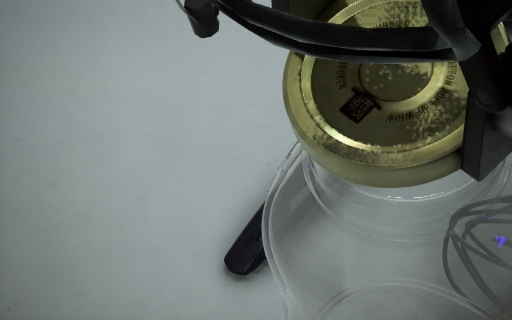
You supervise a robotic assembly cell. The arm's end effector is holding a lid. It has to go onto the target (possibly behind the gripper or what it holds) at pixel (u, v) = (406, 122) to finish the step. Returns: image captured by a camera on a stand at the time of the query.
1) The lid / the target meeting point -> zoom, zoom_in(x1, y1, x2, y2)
zoom_in(202, 0, 512, 310)
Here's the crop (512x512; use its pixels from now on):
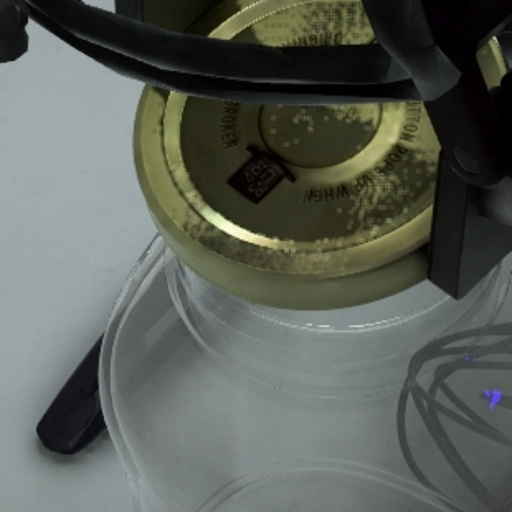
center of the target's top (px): x=338, y=201
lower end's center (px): x=329, y=145
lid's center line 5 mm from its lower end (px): x=324, y=130
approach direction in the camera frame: [0.06, 0.60, 0.80]
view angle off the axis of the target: 38 deg
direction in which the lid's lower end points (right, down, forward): [0.23, 0.51, 0.83]
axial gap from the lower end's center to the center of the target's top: 10.0 mm
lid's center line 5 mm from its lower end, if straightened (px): x=329, y=127
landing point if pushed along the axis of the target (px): x=329, y=181
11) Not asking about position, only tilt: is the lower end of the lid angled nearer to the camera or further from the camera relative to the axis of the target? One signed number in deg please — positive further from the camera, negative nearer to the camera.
6
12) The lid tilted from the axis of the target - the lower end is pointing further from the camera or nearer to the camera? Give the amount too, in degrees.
further, 6 deg
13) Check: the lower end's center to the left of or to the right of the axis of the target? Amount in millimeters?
left, 1.7 mm
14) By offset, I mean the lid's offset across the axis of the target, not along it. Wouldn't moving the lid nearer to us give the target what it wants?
Yes
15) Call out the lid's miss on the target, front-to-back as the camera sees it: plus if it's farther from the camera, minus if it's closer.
+4.5 mm
